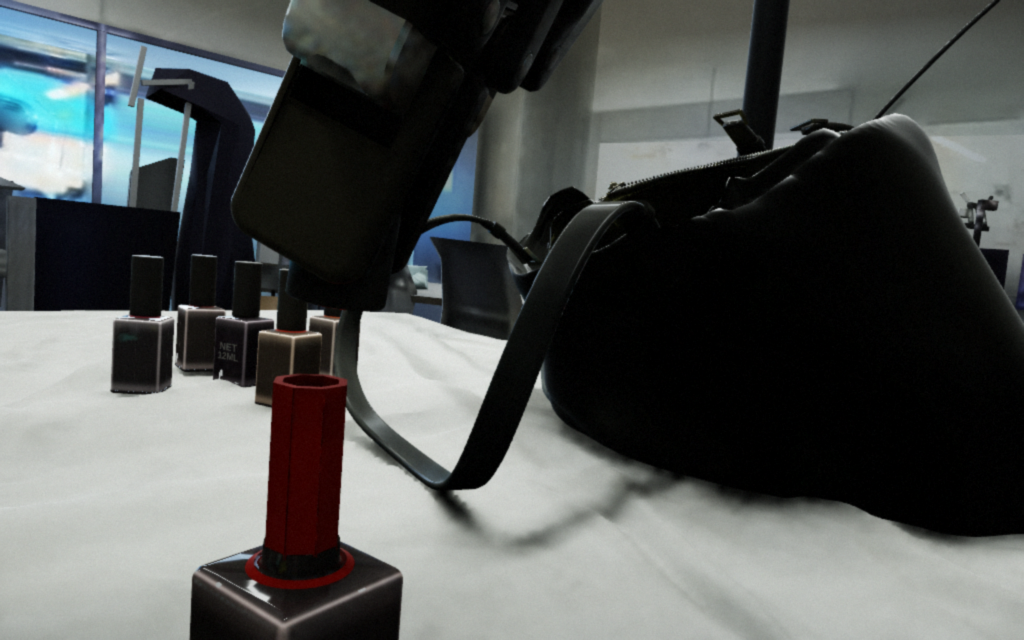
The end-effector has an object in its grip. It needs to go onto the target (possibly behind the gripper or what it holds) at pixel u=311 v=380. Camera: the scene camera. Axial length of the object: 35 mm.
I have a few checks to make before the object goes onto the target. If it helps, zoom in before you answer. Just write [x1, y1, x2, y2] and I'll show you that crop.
[220, 240, 430, 450]
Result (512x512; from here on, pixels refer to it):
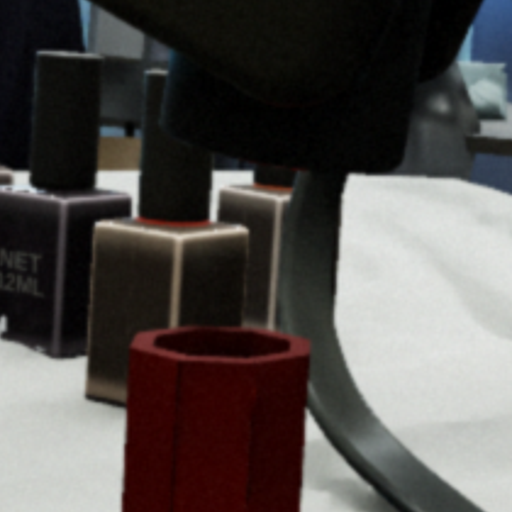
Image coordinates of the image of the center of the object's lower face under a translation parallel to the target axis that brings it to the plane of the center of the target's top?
(269, 338)
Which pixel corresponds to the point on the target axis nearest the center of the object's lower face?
(235, 144)
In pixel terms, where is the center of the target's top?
(222, 342)
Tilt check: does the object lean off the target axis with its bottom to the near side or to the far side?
far side
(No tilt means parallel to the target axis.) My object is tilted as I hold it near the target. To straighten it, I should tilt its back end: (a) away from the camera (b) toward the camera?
a
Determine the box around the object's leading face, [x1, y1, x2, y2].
[159, 116, 402, 175]
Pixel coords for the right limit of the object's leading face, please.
(402, 163)
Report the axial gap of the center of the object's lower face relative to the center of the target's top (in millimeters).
14
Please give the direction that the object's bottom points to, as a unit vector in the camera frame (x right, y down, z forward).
[-0.20, 0.96, 0.17]
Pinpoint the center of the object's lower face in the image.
(282, 145)
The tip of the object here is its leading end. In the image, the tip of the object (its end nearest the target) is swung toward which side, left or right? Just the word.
left
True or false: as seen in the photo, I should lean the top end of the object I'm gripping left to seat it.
True
